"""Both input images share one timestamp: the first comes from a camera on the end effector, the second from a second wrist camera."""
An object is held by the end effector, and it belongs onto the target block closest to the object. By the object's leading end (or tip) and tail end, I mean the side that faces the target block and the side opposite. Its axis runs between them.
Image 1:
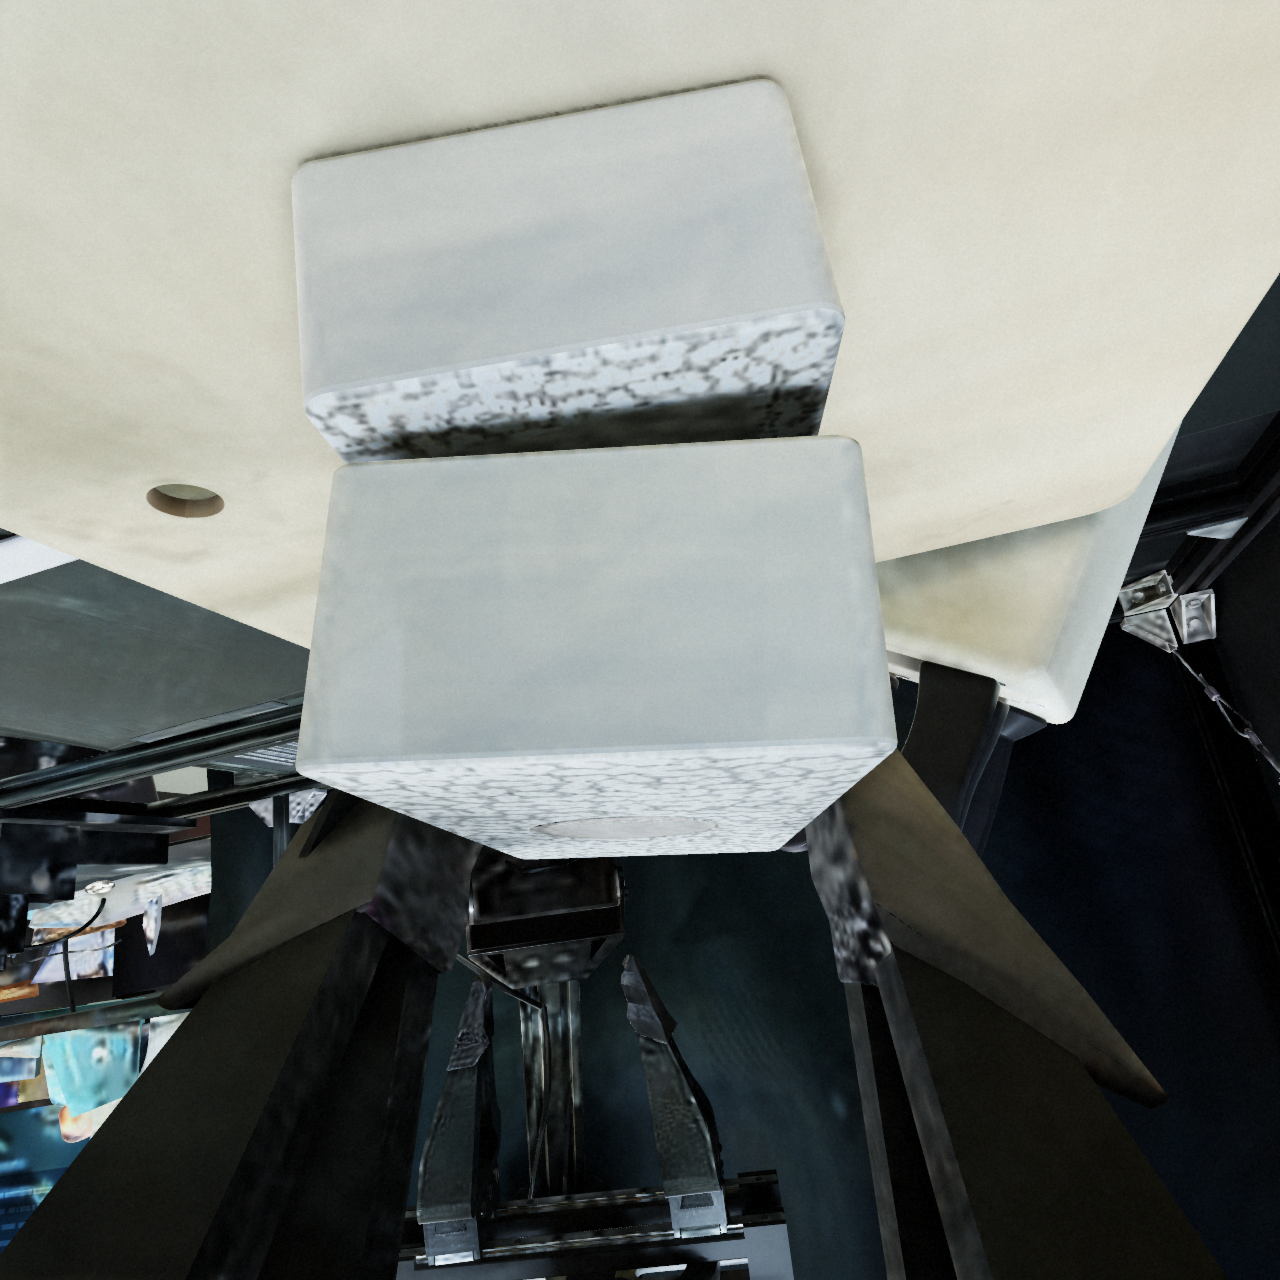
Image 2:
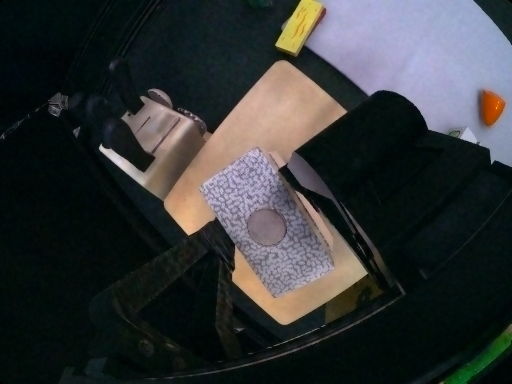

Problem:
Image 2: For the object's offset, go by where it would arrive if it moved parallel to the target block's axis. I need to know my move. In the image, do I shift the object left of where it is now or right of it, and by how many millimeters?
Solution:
Right of it, 2 mm
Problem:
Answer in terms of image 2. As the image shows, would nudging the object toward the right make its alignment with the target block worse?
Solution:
No
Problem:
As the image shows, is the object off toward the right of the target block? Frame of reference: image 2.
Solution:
No
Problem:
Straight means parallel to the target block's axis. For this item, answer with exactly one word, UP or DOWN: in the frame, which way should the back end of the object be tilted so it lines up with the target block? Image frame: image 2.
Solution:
DOWN
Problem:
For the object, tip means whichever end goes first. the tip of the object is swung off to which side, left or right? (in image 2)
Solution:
left
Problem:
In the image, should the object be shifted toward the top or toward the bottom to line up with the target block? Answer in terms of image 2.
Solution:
Toward the bottom
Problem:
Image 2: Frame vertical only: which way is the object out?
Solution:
Toward the top
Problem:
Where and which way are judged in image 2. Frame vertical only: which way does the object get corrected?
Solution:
Toward the bottom
